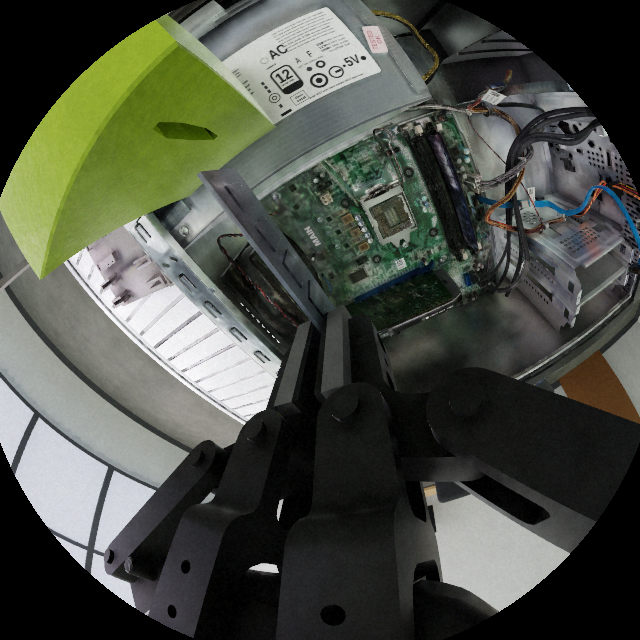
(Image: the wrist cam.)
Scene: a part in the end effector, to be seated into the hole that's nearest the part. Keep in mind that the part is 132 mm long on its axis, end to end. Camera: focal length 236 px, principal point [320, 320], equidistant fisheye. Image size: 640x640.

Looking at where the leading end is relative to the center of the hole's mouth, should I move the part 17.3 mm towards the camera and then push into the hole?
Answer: Yes. It's already straight, so go ahead.
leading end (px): [219, 170]
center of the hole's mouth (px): [192, 132]
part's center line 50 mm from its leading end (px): [310, 294]
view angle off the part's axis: 78.9°
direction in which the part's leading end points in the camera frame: [-0.51, -0.67, -0.54]
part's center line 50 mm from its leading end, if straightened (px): [312, 293]
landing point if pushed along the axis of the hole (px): [203, 150]
